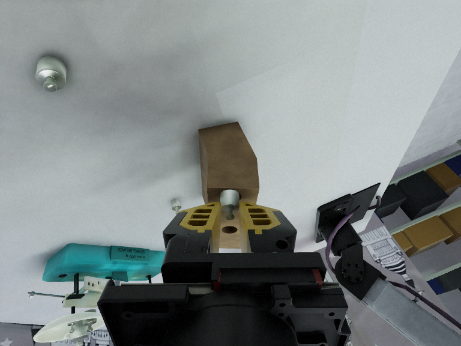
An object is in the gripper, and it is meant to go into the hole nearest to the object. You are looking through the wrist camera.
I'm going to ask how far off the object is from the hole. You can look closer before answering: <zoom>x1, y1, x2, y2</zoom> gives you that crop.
<zoom>190, 170, 290, 270</zoom>
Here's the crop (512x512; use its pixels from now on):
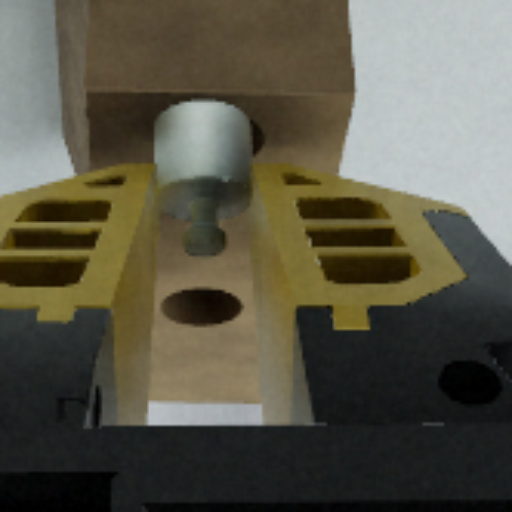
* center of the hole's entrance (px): [215, 140]
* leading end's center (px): [202, 123]
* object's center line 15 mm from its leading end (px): [203, 213]
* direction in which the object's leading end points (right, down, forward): [-0.02, -0.82, 0.57]
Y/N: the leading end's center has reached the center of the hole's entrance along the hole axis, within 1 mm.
yes
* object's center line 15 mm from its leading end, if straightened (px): [202, 209]
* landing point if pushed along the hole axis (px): [202, 119]
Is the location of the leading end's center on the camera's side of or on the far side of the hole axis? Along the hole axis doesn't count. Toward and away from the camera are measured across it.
camera's side
